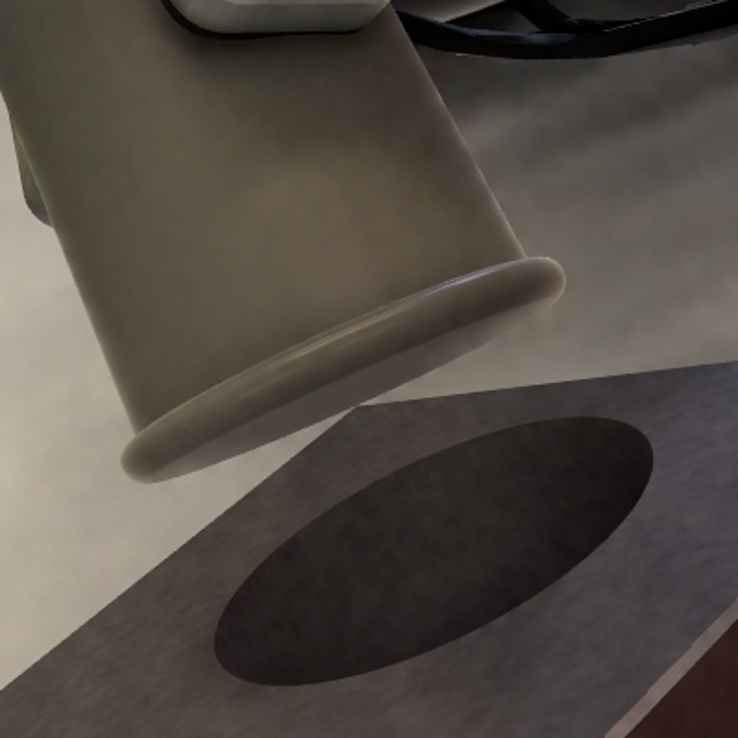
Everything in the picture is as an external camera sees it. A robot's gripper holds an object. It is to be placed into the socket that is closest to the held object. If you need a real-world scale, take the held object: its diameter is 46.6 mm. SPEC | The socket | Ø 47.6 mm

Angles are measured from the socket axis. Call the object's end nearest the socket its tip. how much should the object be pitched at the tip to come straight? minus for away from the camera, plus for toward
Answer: -19.3°
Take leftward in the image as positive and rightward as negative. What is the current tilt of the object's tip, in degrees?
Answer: 4.0°
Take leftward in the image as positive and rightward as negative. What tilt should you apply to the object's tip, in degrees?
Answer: -4.0°
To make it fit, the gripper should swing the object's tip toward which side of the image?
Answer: Right
